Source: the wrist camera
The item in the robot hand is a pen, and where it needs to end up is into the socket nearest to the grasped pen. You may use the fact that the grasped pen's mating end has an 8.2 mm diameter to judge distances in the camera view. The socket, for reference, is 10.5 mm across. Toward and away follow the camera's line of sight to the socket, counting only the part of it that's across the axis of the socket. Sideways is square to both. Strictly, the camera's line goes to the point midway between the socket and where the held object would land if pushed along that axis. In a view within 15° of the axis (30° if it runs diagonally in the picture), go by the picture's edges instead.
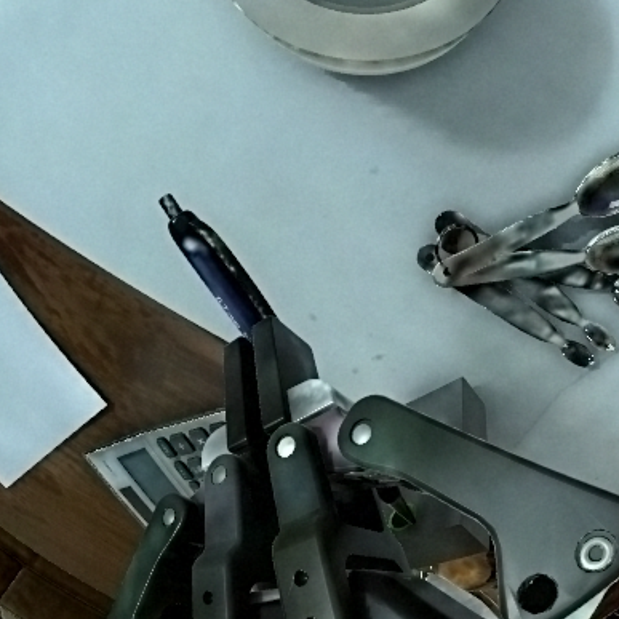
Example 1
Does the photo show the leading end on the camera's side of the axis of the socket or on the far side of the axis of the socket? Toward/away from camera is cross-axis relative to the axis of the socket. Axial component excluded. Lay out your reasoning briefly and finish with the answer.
Leading end at [414, 523], socket at [402, 516]
Gap along the axis ≈ 0.1 mm
Pushed straight in, it lands at [414, 523]
Its miss has a component of 13.4 px towards the camera
Scale that way ≈ 1.7 px/mm
Offset = 13.4 / 1.7 = 7.9 mm
So: camera's side
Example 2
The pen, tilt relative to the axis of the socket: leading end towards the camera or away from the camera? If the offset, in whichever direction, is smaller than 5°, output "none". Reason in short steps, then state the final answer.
If it were straight, the pen would be seen about 47° from end-on
It's seen about 50° from end-on
Its rear end leans 50 - 47 = 3° away from the camera, so its leading end points towards the camera
So: none
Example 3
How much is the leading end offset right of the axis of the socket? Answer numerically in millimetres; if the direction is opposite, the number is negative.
+1.2
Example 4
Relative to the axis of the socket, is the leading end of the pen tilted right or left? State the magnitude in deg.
left, 6°
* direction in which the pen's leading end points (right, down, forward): [0.58, 0.81, 0.05]
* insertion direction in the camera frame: [0.64, 0.75, 0.13]
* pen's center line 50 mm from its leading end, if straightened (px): [330, 446]
